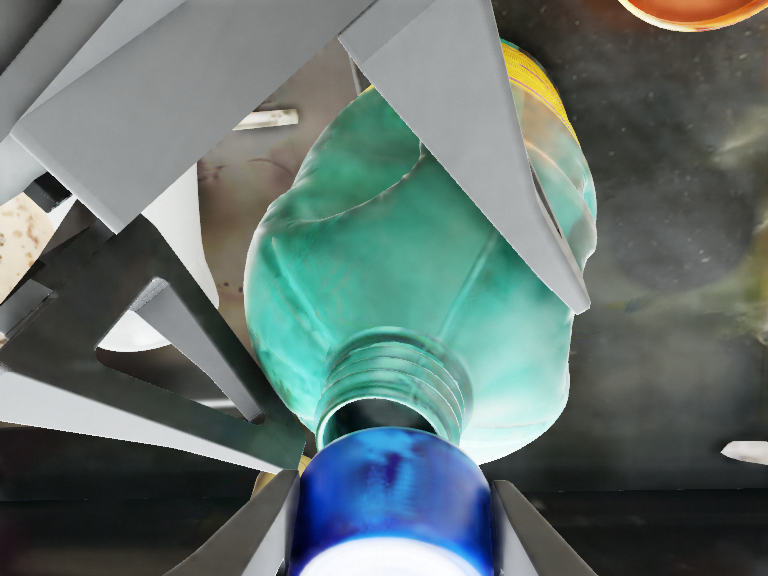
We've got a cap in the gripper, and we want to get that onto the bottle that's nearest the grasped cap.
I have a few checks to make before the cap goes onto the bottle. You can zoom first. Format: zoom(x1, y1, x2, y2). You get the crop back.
zoom(260, 256, 580, 576)
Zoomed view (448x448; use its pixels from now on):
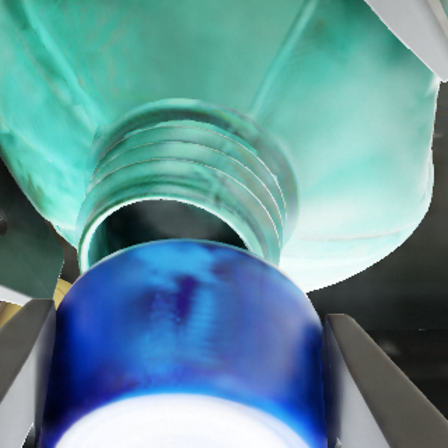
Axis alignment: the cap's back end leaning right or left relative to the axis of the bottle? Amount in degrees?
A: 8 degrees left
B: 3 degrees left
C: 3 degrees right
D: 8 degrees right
D
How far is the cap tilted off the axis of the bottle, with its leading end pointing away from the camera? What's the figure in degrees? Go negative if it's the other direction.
-2
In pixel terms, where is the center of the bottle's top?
(169, 272)
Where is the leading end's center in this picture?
(187, 338)
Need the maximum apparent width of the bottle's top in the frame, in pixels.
193
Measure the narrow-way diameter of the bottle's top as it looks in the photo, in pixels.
147
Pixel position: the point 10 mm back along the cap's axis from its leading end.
(184, 403)
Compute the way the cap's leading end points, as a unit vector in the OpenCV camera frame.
[0.04, -0.50, 0.87]
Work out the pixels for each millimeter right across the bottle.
7.1
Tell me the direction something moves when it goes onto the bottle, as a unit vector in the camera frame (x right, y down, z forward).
[0.17, -0.43, 0.89]
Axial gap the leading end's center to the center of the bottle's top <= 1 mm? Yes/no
no
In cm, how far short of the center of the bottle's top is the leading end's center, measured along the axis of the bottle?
1.20 cm
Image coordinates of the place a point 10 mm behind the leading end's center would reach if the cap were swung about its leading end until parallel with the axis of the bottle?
(174, 398)
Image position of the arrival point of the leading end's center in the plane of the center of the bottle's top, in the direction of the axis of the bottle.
(200, 276)
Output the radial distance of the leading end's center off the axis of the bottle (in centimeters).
0.45
